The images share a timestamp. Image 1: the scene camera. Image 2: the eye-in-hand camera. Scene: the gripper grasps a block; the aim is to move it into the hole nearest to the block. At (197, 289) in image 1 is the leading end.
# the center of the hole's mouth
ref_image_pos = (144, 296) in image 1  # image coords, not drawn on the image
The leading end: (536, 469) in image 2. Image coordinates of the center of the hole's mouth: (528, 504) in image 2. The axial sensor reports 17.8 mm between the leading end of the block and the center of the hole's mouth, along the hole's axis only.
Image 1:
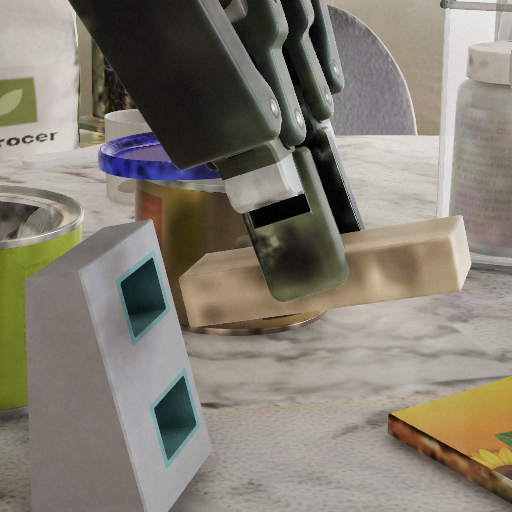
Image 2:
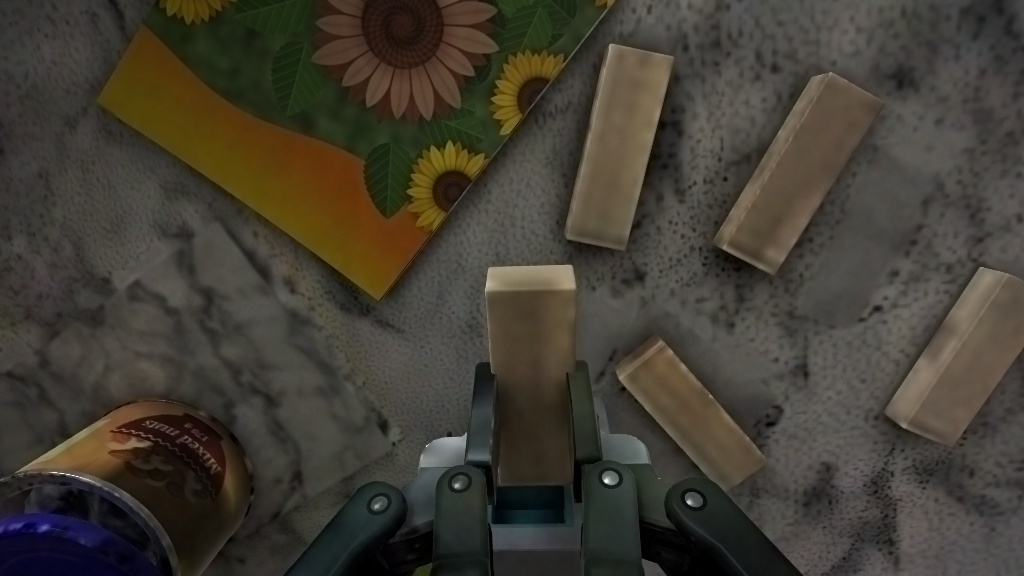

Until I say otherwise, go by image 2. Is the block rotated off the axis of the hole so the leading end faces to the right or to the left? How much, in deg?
0°

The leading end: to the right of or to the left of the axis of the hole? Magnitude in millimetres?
Right, 3.0 mm

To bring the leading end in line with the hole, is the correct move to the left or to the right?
Left

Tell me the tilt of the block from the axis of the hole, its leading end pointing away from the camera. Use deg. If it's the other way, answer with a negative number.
-1

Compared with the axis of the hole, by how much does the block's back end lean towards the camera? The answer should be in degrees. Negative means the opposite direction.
-1
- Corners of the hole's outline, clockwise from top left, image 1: (119, 282), (152, 256), (166, 308), (134, 338)
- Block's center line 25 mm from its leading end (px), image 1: (281, 277)
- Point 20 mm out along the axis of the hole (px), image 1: (207, 285)
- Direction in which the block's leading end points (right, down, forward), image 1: [-0.94, 0.14, 0.31]
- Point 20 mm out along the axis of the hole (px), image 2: (527, 465)
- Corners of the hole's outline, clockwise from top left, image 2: (492, 486), (563, 485), (567, 523), (490, 524)
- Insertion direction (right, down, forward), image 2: [0.04, 0.87, 0.49]
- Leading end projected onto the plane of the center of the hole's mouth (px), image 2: (536, 504)
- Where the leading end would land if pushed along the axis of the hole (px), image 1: (140, 299)

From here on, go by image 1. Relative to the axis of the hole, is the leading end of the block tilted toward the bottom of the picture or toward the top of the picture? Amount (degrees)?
Up, 1°
